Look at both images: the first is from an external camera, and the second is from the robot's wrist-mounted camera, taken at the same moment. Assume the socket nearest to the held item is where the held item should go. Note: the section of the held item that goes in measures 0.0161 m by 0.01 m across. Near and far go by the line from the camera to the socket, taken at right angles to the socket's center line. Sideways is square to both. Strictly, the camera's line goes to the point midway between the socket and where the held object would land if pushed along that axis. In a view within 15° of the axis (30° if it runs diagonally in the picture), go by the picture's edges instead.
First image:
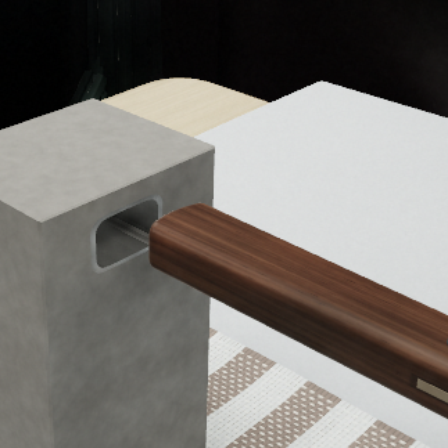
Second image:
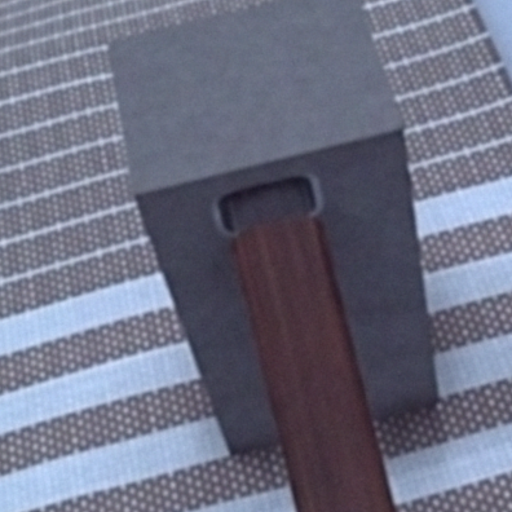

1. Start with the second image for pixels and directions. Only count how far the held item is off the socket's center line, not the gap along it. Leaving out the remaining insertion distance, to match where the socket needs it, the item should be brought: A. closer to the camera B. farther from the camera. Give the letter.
B
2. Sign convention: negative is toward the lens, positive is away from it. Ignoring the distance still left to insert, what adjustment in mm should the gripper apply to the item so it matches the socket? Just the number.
5
